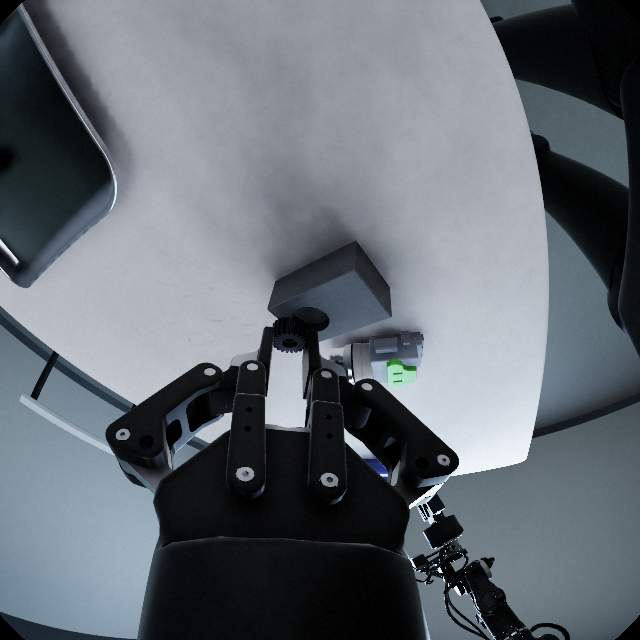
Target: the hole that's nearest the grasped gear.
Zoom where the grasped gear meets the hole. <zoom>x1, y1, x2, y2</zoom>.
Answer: <zoom>220, 280, 330, 390</zoom>
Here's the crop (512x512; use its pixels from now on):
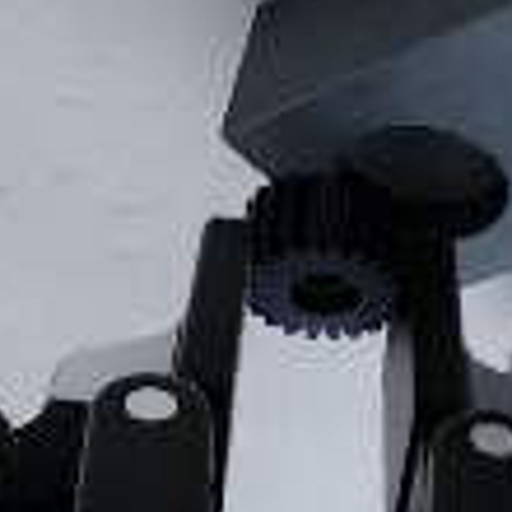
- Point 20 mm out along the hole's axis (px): (398, 315)
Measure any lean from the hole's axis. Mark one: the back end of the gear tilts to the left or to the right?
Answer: right
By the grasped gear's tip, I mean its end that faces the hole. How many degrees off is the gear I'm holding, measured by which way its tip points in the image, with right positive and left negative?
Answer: -6°
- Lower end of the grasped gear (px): (328, 219)
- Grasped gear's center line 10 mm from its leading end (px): (323, 283)
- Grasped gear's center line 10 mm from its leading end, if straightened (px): (315, 282)
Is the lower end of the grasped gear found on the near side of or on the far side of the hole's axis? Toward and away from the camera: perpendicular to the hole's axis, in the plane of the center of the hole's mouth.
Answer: Far side
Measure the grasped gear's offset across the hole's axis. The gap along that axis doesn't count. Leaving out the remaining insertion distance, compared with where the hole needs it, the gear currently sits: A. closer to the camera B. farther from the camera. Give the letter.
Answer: B
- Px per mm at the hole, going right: 7.8
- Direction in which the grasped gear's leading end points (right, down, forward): [0.01, -0.78, 0.63]
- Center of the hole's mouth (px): (419, 187)
